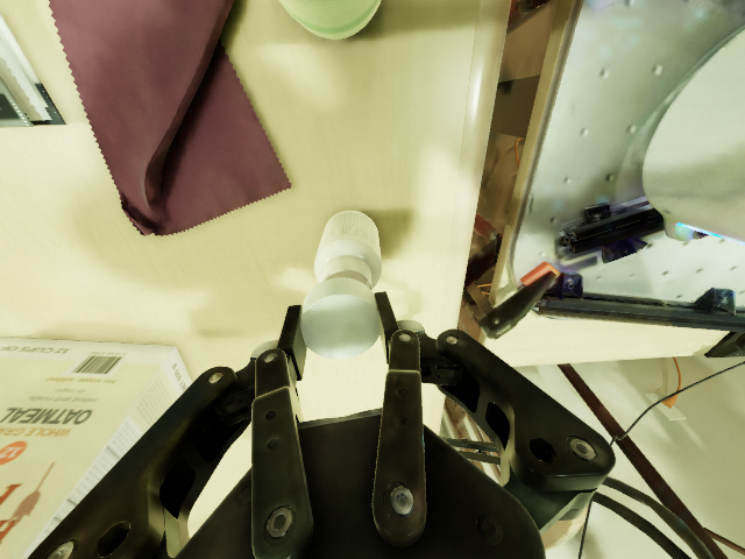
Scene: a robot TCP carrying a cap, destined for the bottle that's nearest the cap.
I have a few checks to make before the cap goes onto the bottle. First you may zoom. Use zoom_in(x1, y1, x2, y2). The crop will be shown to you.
zoom_in(280, 240, 400, 360)
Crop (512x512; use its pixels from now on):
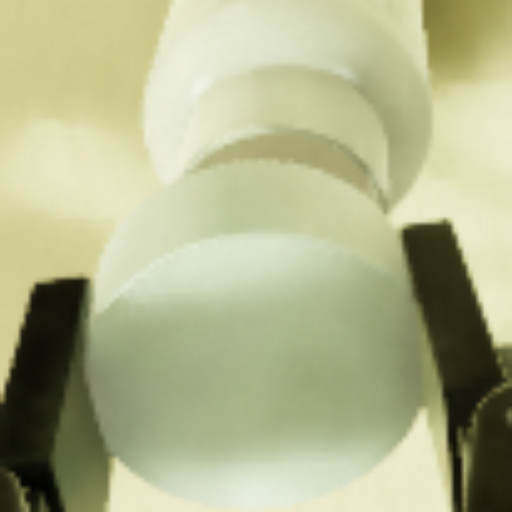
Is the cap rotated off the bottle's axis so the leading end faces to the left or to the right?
left
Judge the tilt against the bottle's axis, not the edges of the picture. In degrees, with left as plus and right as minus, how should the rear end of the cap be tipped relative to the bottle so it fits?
+5°
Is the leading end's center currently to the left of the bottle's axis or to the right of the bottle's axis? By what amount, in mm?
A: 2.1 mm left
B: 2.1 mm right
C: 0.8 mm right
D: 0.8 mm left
A
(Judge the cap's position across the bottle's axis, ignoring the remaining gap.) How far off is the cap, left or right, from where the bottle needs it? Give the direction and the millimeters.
2.1 mm left
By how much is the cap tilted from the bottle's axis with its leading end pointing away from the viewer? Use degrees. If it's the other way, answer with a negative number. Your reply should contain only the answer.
7
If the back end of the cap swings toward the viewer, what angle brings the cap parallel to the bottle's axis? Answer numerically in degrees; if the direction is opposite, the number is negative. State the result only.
-7
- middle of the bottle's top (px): (280, 219)
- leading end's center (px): (257, 299)
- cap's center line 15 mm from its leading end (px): (260, 366)
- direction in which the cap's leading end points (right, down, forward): [-0.14, -0.47, 0.87]
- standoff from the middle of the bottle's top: 18.7 mm
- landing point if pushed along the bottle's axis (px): (266, 219)
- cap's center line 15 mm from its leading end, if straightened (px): (248, 376)
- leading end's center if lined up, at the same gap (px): (272, 299)
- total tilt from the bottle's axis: 9°
